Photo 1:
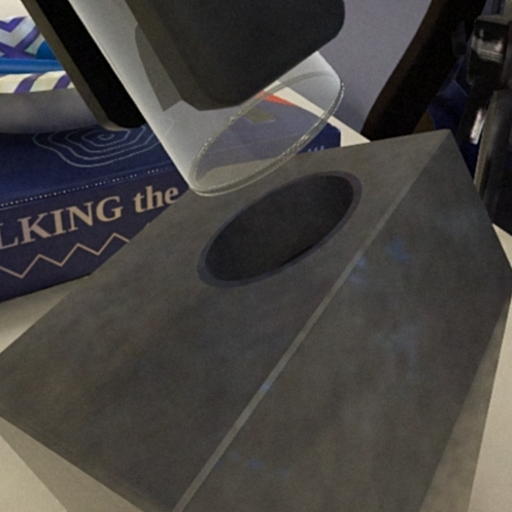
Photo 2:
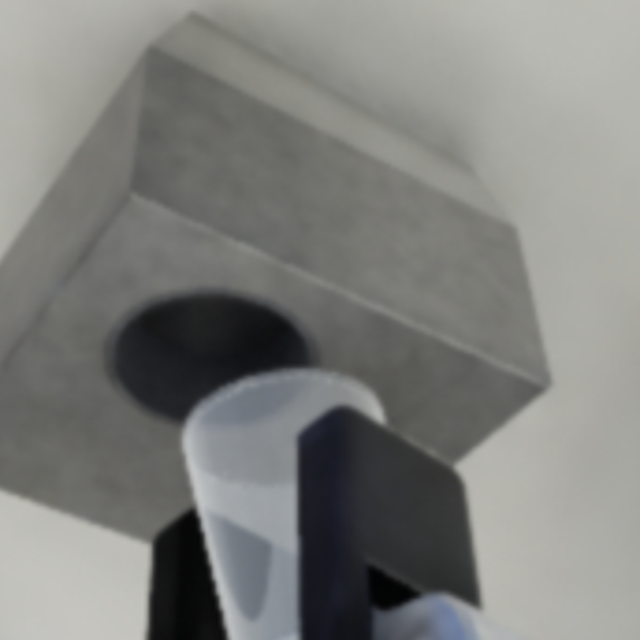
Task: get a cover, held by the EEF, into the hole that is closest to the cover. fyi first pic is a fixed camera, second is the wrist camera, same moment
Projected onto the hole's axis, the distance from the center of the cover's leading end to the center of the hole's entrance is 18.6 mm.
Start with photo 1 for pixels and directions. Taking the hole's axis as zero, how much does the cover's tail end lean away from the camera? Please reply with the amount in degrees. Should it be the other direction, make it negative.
-5

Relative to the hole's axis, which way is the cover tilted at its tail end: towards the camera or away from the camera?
Towards

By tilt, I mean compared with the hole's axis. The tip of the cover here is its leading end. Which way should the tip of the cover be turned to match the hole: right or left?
Left

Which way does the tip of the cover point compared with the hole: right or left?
Right

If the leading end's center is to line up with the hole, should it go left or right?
Left

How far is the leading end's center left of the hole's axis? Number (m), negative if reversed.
-0.0053

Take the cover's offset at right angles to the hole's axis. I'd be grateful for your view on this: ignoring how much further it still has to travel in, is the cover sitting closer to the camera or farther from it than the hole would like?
closer
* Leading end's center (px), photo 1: (264, 131)
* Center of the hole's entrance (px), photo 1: (277, 223)
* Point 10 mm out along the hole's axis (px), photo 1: (249, 175)
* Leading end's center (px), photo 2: (282, 428)
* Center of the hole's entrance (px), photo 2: (211, 363)
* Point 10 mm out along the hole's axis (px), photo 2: (209, 418)
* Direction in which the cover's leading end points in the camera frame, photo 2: [-0.09, -0.70, 0.71]
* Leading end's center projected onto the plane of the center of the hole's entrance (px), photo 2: (281, 320)
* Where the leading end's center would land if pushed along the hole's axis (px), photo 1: (323, 235)
